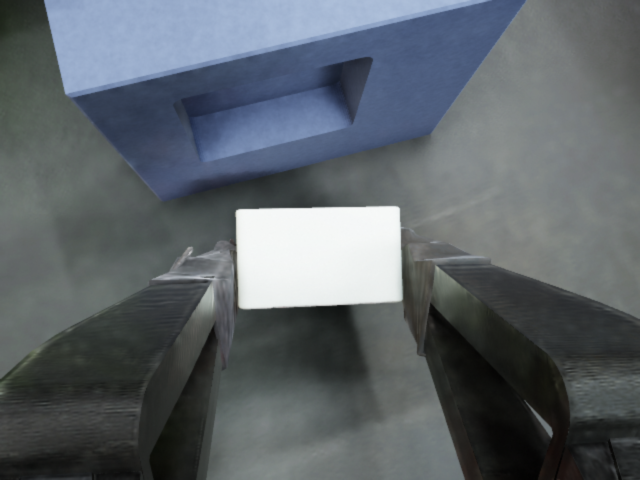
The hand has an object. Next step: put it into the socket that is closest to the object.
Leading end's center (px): (311, 214)
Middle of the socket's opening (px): (276, 115)
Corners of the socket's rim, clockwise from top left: (171, 101), (375, 53), (352, 126), (200, 163)
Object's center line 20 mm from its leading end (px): (313, 294)
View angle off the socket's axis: 70°
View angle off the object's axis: 85°
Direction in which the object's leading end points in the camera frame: [-0.03, -1.00, 0.04]
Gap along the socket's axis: 23.2 mm
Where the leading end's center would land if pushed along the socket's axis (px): (286, 128)
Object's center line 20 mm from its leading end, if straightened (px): (332, 291)
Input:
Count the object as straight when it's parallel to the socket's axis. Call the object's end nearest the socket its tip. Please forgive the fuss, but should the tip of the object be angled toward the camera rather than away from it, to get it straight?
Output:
No
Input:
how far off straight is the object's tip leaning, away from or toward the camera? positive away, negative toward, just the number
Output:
-6°
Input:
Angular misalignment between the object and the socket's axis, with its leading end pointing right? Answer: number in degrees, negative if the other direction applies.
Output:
14
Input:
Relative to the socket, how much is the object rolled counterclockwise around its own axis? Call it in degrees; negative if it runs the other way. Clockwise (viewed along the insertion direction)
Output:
-3
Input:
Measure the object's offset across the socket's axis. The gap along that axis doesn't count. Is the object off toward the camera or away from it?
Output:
away
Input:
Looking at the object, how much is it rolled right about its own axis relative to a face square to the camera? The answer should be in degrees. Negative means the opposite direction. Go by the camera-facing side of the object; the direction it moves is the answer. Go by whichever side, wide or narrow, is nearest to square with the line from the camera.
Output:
7
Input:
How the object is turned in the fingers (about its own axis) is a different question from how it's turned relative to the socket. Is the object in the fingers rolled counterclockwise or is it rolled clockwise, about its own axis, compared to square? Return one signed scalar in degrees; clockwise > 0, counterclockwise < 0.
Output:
4
